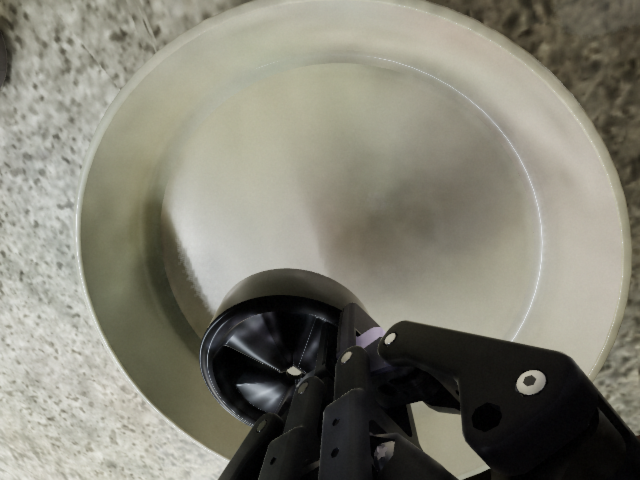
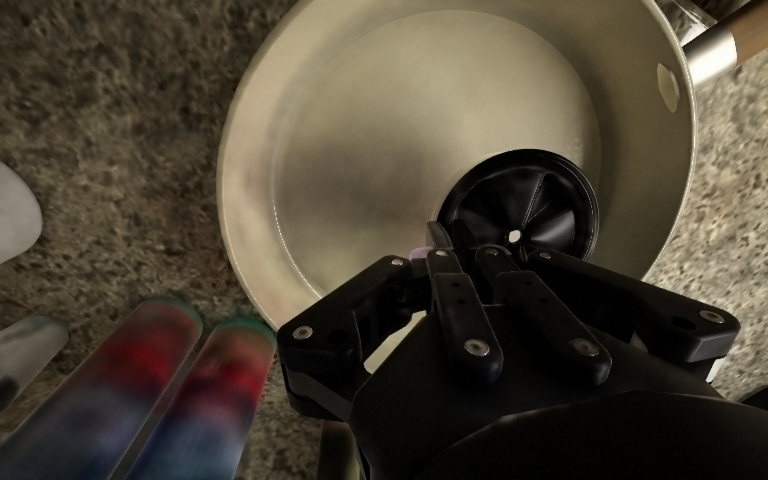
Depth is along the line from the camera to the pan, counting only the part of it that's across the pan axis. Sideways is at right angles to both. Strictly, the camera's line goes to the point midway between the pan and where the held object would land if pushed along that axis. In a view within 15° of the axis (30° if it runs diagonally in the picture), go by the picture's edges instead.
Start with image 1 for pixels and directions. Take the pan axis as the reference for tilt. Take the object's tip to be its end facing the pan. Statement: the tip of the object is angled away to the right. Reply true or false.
false
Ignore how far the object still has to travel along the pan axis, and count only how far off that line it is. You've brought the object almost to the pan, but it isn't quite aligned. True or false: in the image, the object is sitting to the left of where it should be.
True
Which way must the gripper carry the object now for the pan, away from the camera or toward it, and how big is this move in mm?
Toward the camera, 21.6 mm.
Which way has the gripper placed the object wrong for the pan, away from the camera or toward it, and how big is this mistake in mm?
Away from the camera, 21.6 mm.
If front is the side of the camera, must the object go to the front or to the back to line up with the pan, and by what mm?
To the front, 21.6 mm.
